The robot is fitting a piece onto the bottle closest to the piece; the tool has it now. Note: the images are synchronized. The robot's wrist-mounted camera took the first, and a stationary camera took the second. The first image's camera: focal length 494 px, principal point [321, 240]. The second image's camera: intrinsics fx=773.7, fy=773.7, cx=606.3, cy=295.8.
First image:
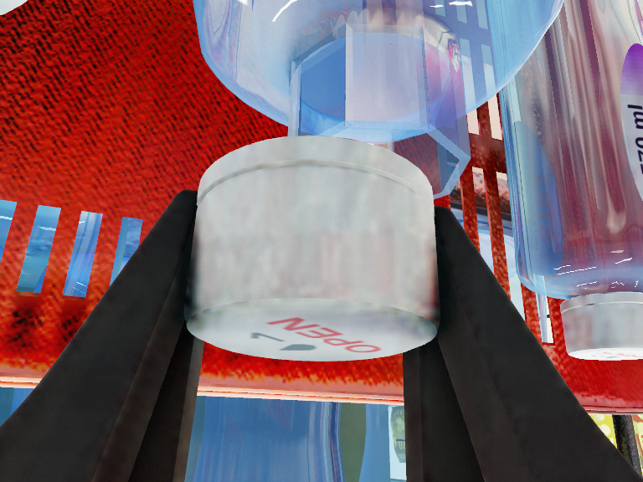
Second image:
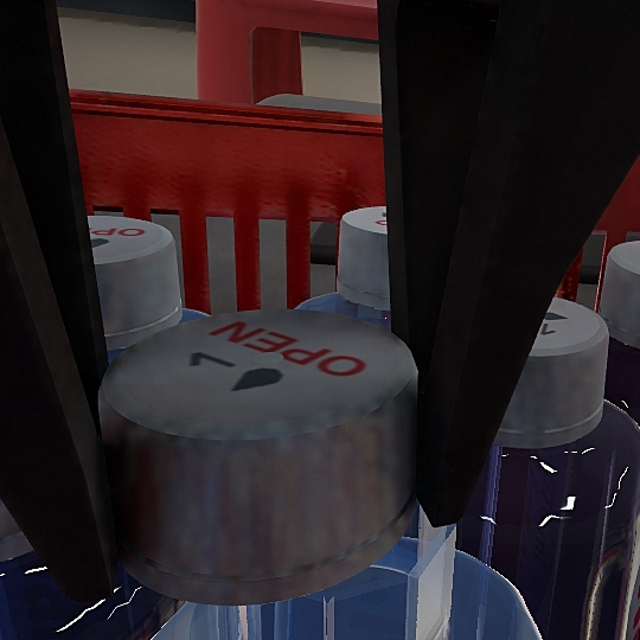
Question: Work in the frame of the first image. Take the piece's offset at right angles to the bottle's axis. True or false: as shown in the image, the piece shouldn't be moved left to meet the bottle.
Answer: True
